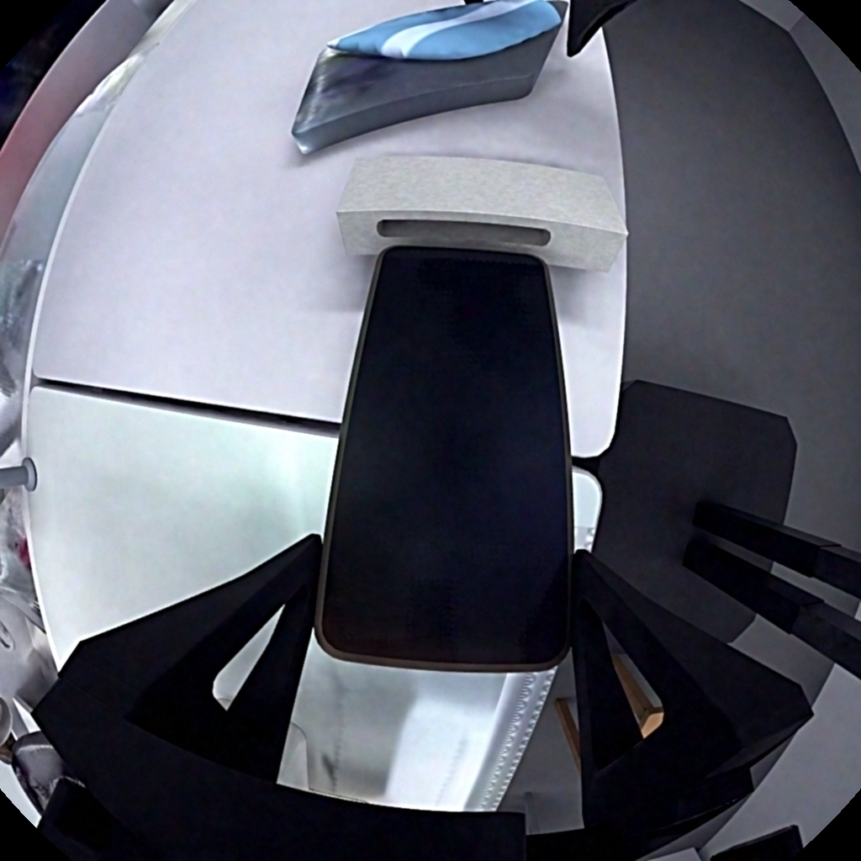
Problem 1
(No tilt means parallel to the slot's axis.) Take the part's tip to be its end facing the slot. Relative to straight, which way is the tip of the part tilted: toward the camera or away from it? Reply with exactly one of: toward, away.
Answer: away
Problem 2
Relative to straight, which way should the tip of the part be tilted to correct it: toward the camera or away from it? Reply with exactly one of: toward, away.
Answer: toward
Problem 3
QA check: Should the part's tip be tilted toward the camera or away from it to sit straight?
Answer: The tip should be tilted 3° toward the camera.
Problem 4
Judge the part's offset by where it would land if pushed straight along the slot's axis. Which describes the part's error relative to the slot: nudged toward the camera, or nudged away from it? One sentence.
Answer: It's nudged away from the camera.
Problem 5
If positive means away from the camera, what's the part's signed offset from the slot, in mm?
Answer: +7 mm
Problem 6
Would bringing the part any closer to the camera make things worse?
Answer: No
